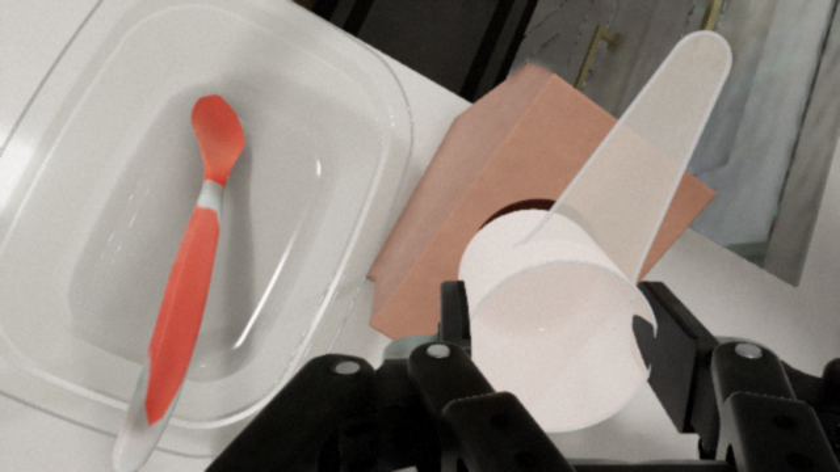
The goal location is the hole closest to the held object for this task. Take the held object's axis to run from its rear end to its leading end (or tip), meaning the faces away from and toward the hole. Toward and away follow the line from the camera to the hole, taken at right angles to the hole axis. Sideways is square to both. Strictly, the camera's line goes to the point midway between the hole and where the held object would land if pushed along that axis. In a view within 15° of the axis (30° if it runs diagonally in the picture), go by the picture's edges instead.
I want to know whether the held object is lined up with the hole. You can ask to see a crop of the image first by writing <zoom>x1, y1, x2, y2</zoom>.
<zoom>350, 100, 670, 420</zoom>
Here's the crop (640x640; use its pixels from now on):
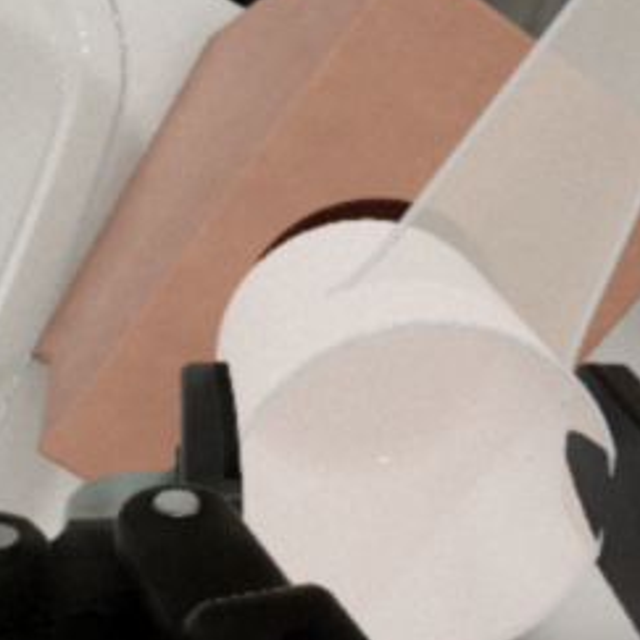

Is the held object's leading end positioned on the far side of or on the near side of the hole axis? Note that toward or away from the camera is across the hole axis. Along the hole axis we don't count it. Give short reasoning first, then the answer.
Leading end at (355, 347), hole at (369, 327)
Gap along the axis ≈ 19.5 mm
Pushed straight in, it lands at (336, 303)
Its miss has a component of 35.0 px to the near side
Scale that way ≈ 5.3 px/mm
Offset = 35.0 / 5.3 = 6.6 mm
Answer: Near side

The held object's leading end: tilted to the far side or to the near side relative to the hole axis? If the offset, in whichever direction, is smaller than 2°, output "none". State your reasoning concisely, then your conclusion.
Leading end at (355, 347)
30 mm back along its center line: (391, 434)
If it were straight, that would be at (392, 434)
The difference has a component of 0.6 px to the far side
At about 6.58 px/mm, that's 0.6 / 6.58 = 0.1 mm
Its rear end leans asin(0.1 / 30) = 0° that way
Answer: none

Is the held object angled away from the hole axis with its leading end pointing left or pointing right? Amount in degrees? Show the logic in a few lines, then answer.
Leading end at (355, 347)
30 mm back along its center line: (391, 434)
If it were straight, that would be at (392, 434)
The difference has a component of 1.0 px left
At about 7.47 px/mm, that's 1.0 / 7.47 = 0.1 mm
Its rear end leans asin(0.1 / 30) = 0° that way
Answer: 0°

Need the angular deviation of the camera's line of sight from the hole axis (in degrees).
24°

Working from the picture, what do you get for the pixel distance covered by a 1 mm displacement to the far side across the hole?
5.3
